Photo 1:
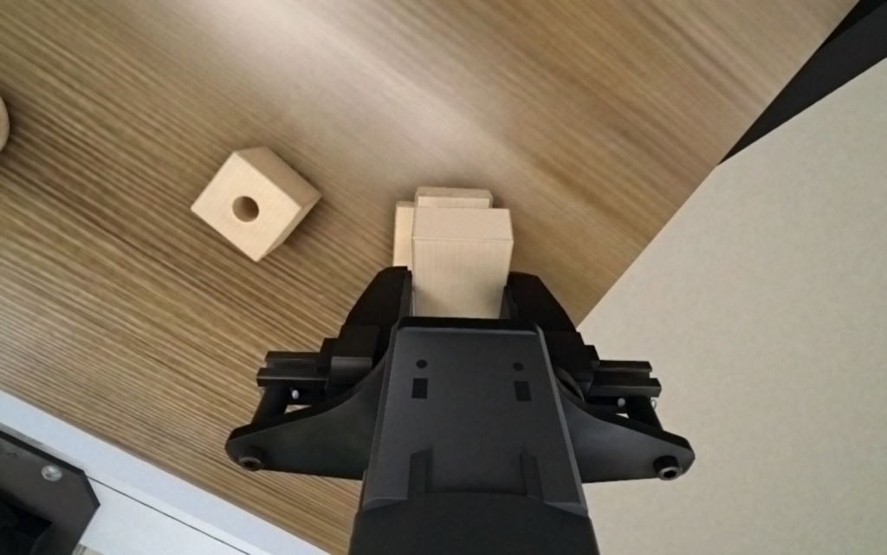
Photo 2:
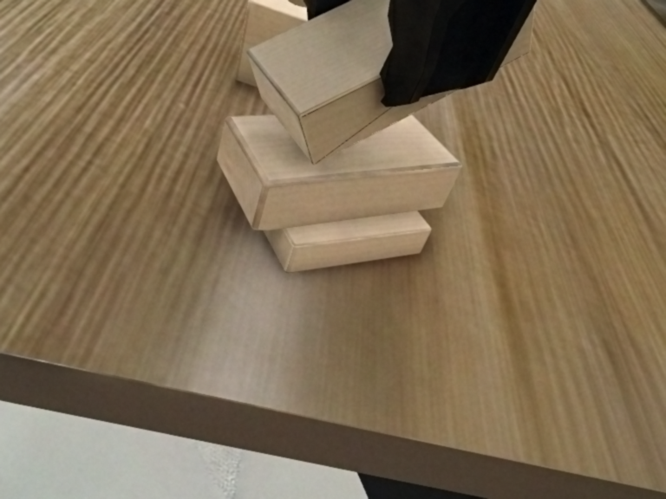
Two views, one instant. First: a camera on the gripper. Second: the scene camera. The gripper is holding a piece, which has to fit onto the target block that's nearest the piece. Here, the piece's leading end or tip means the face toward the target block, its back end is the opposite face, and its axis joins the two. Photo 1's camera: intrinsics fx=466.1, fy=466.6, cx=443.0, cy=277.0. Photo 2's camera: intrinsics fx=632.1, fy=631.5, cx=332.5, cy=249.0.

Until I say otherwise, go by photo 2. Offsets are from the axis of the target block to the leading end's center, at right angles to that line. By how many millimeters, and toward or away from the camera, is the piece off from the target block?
2 mm away from the camera.
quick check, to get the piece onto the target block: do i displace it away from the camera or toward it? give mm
toward the camera, 2 mm
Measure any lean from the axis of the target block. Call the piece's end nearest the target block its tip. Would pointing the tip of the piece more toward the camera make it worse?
No
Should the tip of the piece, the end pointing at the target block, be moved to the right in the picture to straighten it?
No
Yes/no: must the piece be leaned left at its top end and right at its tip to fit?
no
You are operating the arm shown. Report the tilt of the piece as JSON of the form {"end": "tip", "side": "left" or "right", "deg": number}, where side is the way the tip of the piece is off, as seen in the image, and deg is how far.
{"end": "tip", "side": "right", "deg": 20}
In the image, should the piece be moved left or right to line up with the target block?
Left
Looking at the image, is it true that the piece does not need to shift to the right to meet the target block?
Yes
